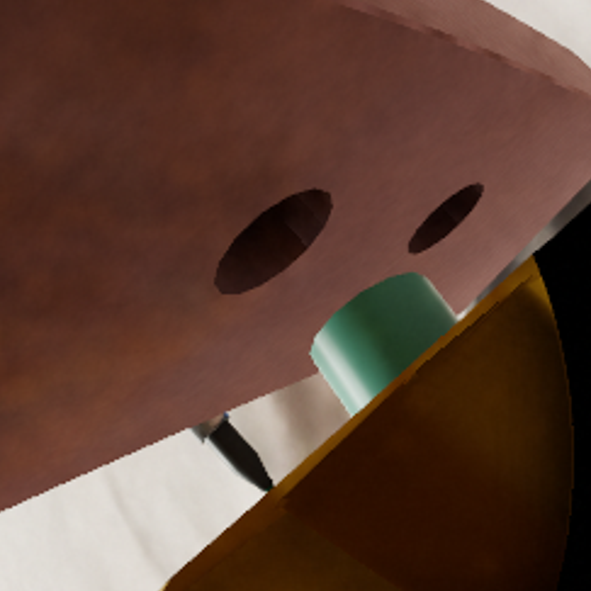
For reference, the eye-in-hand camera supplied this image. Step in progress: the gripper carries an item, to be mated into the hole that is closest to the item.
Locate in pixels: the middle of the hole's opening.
(275, 243)
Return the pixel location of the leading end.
(369, 318)
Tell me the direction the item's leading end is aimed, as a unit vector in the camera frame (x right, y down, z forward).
[-0.57, -0.78, 0.26]
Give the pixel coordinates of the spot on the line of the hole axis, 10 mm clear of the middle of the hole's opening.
(328, 305)
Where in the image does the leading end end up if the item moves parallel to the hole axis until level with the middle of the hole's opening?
(285, 223)
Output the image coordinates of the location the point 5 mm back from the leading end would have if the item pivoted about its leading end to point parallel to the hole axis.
(398, 353)
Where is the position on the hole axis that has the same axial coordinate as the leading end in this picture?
(355, 337)
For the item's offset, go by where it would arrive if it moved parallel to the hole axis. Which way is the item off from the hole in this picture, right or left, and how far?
Right, 2.4 mm
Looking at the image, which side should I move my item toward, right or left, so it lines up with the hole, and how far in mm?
Left, 2.4 mm
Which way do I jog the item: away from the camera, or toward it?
away
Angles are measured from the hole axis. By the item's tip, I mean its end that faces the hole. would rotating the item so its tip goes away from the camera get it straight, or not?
no
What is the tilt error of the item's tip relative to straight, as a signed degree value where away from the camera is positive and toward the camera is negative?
+10°
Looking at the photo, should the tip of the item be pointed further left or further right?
It should be pointed further left.
